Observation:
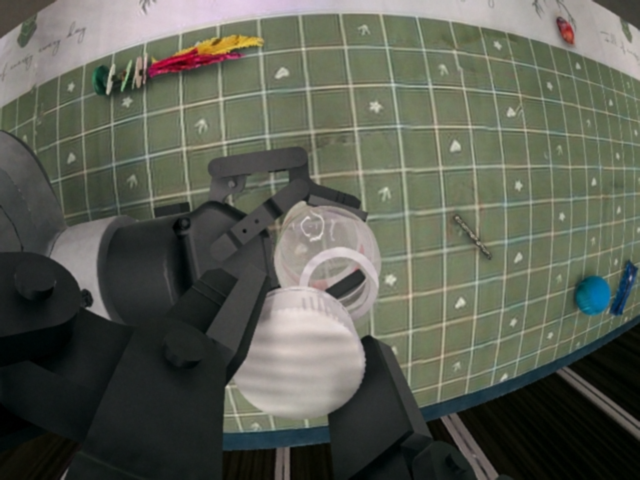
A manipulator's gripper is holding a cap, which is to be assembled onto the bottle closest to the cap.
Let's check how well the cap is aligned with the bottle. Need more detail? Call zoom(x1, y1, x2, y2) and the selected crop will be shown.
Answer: zoom(100, 180, 380, 460)
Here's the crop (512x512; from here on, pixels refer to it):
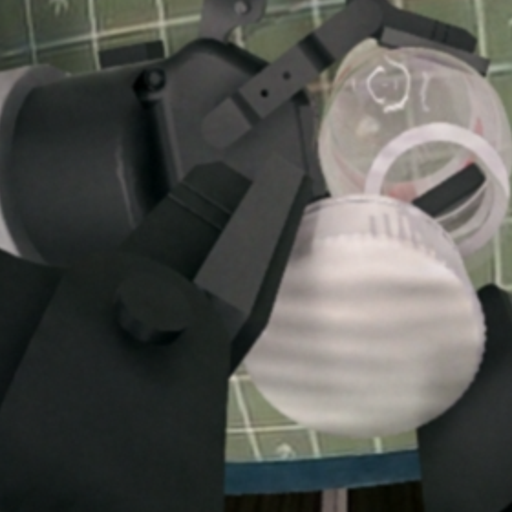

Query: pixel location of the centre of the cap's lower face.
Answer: [360, 292]

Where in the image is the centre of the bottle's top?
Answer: [438, 197]

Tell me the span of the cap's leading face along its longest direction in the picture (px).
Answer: 209 px

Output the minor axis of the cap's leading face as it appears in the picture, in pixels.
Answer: 183 px

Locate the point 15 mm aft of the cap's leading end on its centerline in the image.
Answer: [362, 347]

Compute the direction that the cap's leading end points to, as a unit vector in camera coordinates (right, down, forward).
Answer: [-0.08, -0.16, 0.98]

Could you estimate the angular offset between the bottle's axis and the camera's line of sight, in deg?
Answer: 20 degrees

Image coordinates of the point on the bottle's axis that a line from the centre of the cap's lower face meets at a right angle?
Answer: [479, 285]

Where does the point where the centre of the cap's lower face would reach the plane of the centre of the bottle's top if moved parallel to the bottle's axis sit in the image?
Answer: [358, 200]

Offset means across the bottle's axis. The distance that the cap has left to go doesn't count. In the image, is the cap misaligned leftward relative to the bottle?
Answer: Yes

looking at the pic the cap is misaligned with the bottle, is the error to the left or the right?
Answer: to the left

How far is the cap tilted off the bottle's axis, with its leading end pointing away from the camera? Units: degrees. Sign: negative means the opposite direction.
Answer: 0
